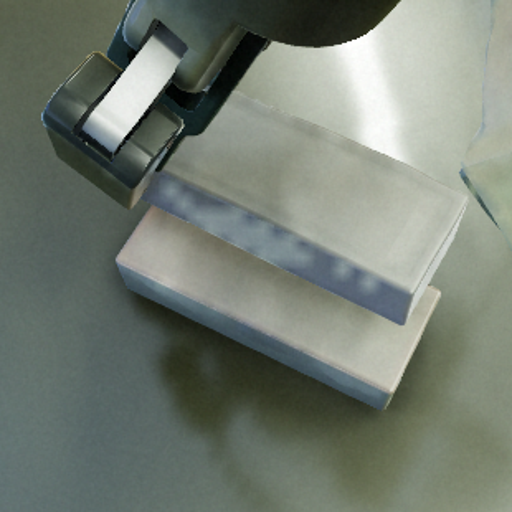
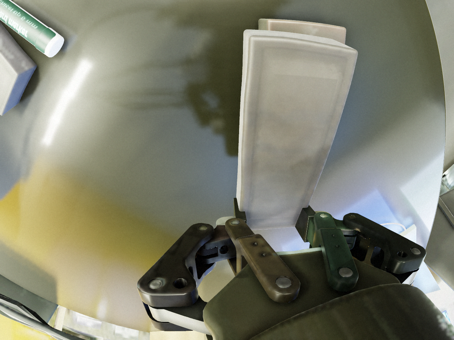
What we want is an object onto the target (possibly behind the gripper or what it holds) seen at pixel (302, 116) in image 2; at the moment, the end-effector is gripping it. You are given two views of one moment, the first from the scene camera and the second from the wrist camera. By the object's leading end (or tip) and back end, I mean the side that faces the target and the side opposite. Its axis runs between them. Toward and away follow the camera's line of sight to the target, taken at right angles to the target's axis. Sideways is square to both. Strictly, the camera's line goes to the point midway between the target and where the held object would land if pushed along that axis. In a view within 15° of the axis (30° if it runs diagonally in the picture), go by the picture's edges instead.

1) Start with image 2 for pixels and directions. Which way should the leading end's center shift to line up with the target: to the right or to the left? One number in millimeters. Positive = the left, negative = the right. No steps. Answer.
-22.1
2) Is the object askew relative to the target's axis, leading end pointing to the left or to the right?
Right
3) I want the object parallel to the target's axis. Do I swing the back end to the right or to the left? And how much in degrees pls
4° right
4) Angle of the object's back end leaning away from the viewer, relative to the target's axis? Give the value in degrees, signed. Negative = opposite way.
1
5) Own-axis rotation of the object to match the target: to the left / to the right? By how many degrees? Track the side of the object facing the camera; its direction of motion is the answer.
3° left
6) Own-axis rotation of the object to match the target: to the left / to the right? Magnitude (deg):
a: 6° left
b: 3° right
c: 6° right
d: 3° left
d
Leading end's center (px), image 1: (283, 211)
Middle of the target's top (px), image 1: (280, 275)
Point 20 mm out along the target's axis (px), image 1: (281, 250)
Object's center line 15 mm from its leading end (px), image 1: (282, 187)
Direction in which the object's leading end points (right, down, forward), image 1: [-0.05, 0.37, 0.93]
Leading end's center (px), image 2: (276, 138)
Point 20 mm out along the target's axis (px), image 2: (314, 130)
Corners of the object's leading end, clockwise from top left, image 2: (242, 28), (333, 38), (292, 201), (235, 204)
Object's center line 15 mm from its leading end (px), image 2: (282, 153)
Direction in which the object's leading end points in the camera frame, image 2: [-0.04, -0.68, 0.73]
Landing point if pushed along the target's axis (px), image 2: (272, 129)
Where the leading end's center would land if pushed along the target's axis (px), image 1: (283, 226)
